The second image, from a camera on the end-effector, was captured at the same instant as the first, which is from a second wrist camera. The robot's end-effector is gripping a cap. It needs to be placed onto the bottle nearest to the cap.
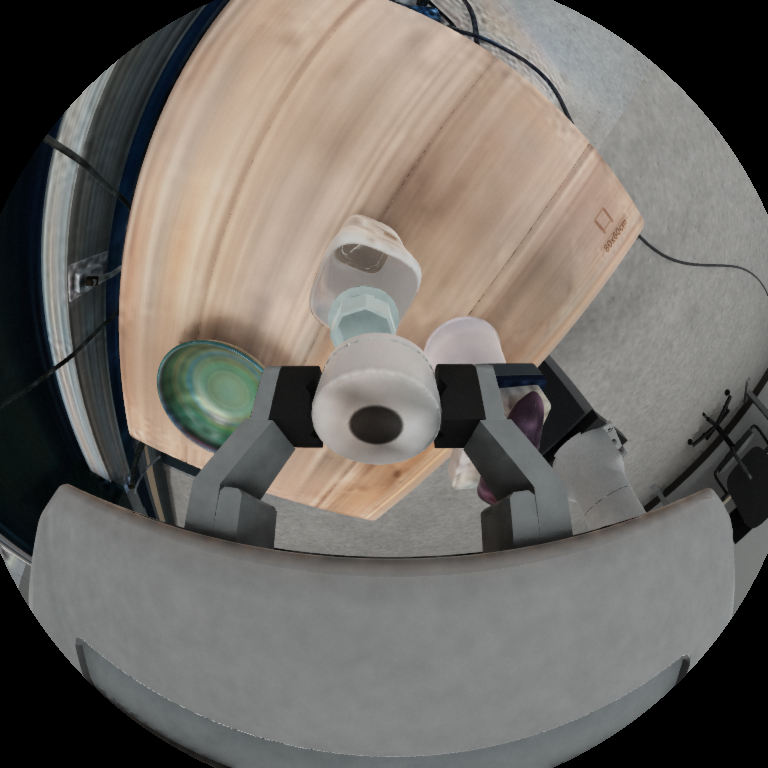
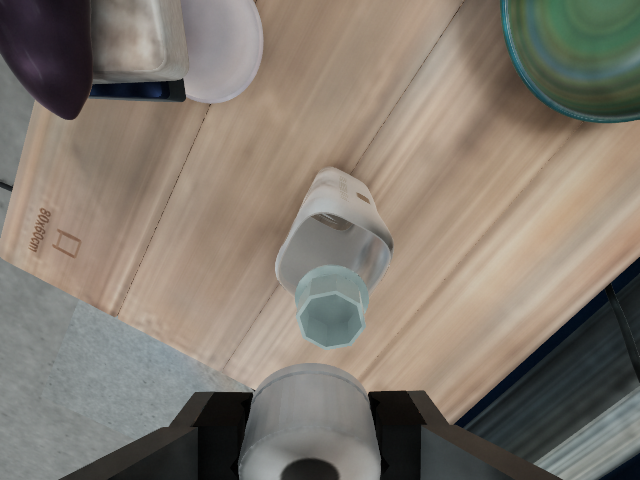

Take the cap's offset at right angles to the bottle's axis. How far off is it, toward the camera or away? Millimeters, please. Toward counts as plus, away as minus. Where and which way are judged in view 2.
-3.8 mm

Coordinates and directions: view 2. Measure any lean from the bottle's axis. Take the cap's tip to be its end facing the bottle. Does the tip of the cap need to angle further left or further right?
Further right

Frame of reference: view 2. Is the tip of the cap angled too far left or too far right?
Too far left

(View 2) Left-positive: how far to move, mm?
-4.4 mm
